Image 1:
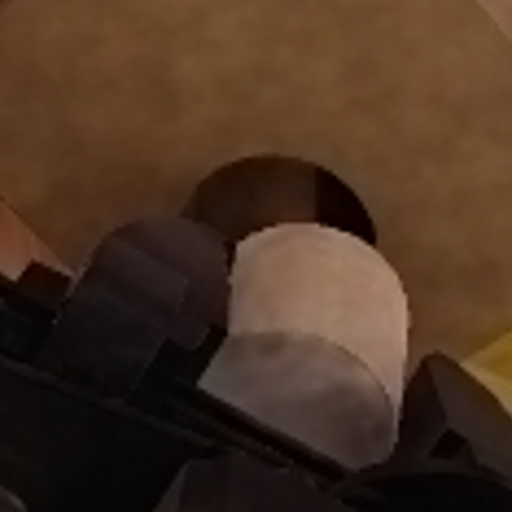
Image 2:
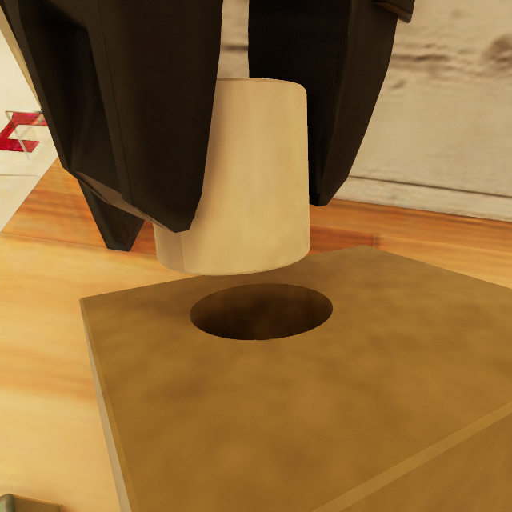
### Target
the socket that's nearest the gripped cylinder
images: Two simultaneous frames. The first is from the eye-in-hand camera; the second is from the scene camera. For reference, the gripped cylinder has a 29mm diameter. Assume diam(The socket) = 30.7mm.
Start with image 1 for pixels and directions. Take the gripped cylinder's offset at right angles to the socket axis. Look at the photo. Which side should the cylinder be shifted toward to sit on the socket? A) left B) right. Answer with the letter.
A
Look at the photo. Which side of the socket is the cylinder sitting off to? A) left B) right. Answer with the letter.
B
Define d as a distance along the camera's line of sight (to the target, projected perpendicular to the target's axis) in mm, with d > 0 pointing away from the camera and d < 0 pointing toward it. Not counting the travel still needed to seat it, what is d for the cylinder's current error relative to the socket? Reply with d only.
2
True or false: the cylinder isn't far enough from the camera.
False
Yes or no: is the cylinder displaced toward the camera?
No
